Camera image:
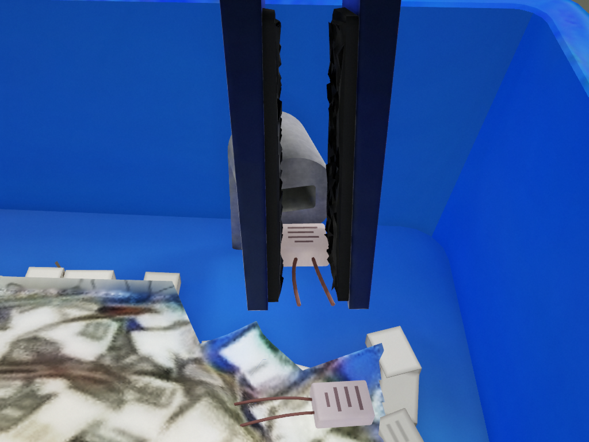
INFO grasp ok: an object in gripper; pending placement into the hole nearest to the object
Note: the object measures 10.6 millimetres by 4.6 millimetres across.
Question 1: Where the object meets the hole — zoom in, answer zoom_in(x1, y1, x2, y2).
zoom_in(140, 140, 400, 400)
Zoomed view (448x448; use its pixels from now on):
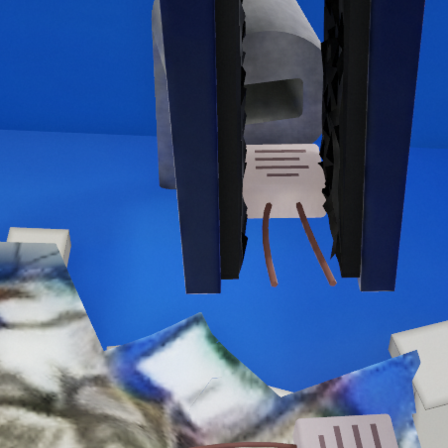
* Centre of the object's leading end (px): (279, 158)
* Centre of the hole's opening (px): (260, 103)
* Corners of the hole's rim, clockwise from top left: (216, 88), (303, 77), (302, 116), (218, 128)
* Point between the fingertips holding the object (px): (285, 231)
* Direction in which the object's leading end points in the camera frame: [-0.02, -0.35, 0.93]
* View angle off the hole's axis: 34.4°
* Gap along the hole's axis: 12 mm
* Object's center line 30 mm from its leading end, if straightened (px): (344, 309)
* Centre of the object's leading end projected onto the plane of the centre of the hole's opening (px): (259, 112)
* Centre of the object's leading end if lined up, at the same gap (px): (280, 148)
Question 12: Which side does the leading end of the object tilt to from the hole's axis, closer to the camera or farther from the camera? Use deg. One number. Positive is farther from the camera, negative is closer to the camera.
16.8
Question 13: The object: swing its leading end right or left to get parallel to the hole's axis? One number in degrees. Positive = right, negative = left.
-6.4
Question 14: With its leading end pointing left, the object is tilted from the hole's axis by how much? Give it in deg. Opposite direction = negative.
-6.4
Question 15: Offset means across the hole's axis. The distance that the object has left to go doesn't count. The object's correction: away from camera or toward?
Toward the camera.
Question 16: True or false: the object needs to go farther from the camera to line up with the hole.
False
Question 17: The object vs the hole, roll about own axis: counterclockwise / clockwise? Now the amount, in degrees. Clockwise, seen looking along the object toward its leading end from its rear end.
Clockwise, 1.9°
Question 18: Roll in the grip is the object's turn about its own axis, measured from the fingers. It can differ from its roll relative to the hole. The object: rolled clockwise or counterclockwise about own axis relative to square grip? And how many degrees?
Counterclockwise, 0.1°
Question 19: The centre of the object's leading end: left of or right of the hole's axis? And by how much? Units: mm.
Left, 1 mm
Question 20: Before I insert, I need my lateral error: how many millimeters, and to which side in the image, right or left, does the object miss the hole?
1 mm, left
